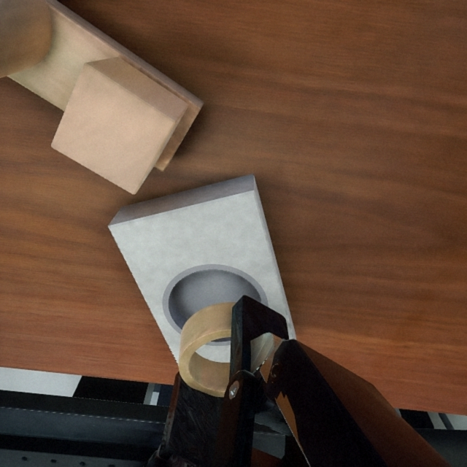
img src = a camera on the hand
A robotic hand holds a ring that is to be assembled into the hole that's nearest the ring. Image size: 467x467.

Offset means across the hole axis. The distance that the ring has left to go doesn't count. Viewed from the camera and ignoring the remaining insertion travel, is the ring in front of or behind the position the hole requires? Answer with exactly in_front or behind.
in_front

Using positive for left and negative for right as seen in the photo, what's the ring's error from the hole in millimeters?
-7.0 mm

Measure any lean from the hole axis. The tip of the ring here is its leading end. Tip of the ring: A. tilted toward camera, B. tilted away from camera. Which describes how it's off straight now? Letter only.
A

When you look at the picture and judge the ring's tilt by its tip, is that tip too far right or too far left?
The tip is too far left.

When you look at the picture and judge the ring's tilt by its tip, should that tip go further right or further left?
The tip should go further right.
